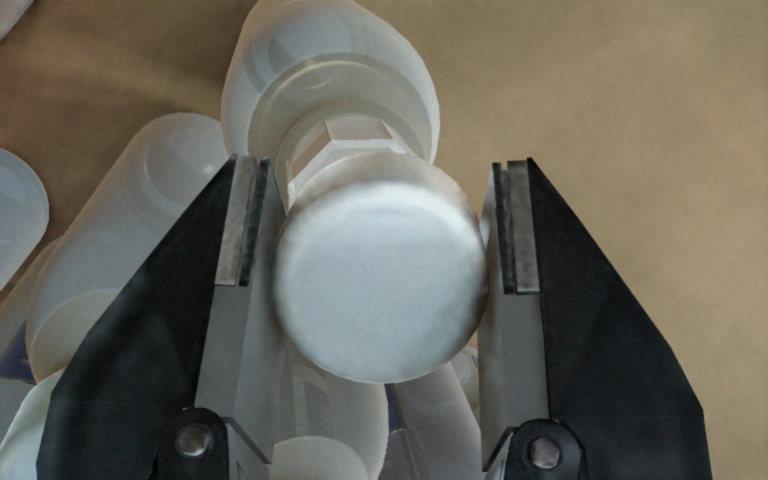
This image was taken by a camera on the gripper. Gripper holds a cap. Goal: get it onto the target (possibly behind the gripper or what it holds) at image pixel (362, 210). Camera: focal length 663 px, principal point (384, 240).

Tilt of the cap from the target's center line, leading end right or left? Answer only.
Right
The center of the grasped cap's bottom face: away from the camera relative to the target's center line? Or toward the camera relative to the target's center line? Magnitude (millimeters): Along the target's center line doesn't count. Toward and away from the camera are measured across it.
Away, 3.6 mm
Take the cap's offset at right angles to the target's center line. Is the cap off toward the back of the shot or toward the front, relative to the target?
Toward the back
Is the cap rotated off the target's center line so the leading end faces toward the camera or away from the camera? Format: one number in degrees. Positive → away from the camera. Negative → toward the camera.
6.6
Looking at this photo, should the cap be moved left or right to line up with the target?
It should be moved left.
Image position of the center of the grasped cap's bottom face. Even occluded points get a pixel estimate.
(382, 246)
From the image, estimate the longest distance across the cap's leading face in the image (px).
197 px
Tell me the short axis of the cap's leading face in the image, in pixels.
182 px
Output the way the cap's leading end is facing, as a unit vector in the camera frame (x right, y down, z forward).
[0.03, -0.35, 0.94]
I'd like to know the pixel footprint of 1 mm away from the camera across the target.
5.3
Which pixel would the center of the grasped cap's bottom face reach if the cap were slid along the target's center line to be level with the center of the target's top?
(374, 226)
